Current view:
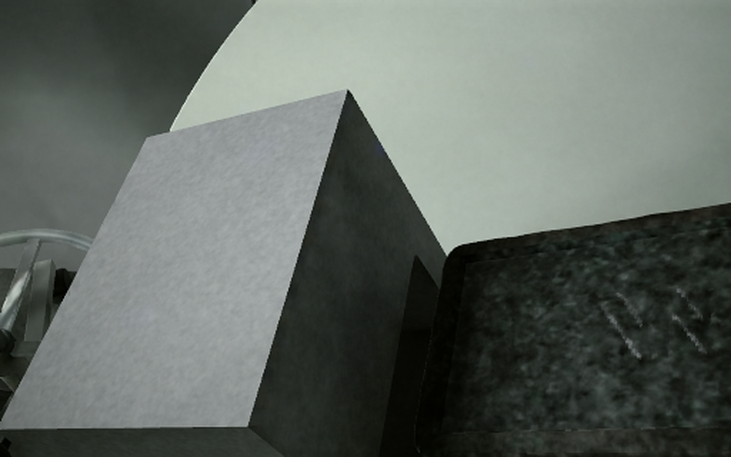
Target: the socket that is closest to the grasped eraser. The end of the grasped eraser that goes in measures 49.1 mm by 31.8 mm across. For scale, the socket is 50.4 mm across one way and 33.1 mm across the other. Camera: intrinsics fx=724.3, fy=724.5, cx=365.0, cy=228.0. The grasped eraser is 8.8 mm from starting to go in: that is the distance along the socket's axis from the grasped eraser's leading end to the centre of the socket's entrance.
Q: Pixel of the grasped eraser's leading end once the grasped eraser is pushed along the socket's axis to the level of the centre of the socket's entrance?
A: [417, 381]

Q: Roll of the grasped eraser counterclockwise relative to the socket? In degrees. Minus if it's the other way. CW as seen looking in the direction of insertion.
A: -3

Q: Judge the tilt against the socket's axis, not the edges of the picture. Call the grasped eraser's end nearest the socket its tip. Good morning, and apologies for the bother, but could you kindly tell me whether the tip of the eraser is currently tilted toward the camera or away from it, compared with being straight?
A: Away

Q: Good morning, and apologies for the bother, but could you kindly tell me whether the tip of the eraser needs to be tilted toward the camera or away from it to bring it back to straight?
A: Toward

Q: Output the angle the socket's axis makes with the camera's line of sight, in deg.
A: 68

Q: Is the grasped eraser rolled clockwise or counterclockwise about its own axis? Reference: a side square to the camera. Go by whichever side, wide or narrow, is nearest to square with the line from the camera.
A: clockwise

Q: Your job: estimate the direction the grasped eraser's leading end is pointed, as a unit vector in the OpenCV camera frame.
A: [-0.87, 0.16, 0.47]

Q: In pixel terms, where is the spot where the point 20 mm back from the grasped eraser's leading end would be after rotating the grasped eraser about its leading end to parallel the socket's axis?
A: [551, 375]

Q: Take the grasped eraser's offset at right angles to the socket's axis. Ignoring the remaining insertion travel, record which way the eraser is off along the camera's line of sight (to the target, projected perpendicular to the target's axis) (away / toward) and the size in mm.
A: Toward, 4.9 mm

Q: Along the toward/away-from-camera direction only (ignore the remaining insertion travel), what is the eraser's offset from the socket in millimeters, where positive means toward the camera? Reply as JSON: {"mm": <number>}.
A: {"mm": 4.9}

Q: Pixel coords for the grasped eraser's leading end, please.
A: [456, 379]

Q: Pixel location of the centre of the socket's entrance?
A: [426, 385]

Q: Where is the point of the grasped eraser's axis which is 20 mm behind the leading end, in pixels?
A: [550, 373]

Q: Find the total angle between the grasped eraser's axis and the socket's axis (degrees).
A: 3
